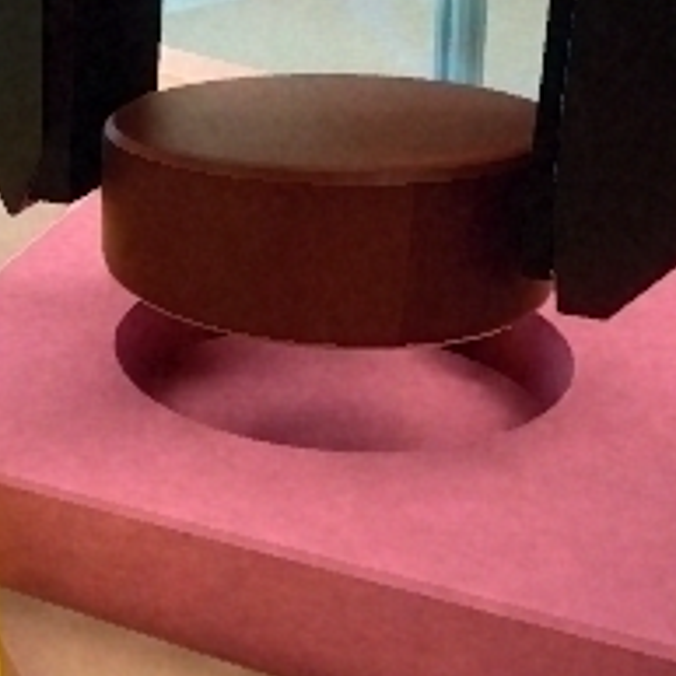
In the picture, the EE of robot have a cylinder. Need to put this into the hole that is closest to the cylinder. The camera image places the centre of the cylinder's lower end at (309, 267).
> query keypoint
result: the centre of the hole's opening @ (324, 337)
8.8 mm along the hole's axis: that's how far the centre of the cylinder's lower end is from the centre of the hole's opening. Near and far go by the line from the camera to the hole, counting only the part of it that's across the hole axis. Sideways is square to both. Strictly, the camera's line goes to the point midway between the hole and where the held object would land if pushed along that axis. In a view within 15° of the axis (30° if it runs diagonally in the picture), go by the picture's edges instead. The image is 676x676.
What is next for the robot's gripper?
Swing the cylinder's back end 3.6° left and 2.3° towards the camera, pivoting on its leading end. Move the cylinder 1.4 mm right and 1.1 mm away from the camera. Then slide it straight in.
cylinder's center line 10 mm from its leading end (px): (316, 175)
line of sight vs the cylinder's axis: 68.6°
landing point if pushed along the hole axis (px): (309, 341)
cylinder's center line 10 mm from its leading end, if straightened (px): (309, 177)
